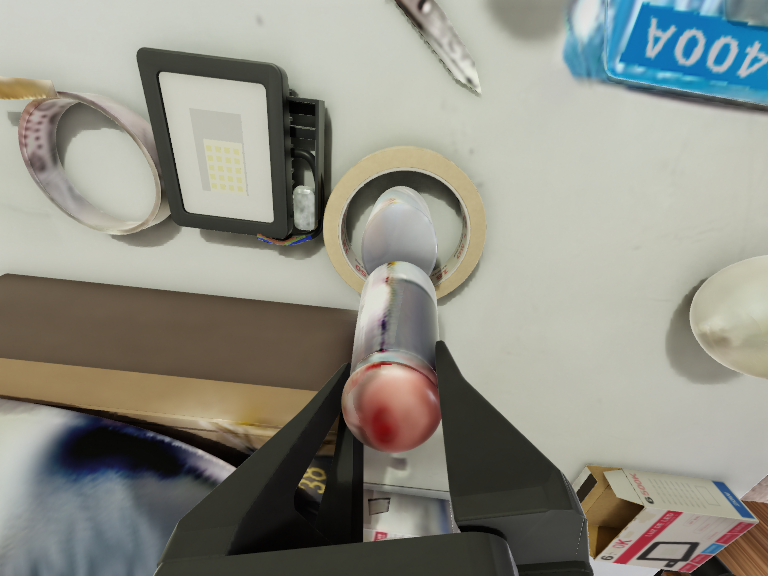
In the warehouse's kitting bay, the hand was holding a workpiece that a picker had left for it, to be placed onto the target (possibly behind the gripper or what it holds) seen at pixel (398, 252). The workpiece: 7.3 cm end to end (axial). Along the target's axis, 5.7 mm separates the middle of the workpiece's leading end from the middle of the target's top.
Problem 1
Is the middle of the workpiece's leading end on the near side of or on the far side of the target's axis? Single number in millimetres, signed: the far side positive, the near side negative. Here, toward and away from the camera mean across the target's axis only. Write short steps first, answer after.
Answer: Leading end at (398, 302), target at (398, 252)
Gap along the axis ≈ 5.7 mm
Pushed straight on, it lands at (398, 297)
Its miss has a component of 44.4 px to the far side
Scale that way ≈ 1.7 px/mm
Offset = 44.4 / 1.7 = 26.1 mm
=> 26.1
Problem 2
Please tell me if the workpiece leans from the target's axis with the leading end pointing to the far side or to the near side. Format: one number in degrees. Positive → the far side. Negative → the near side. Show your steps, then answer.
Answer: If it were straight, the workpiece would be seen about 31° from end-on
It's seen about 35° from end-on
Its tail end leans 35 - 31 = 4° to the far side, so its leading end points to the near side
=> -4
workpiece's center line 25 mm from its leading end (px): (397, 333)
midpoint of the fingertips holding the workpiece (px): (396, 362)
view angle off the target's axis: 22°
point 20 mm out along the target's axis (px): (398, 269)
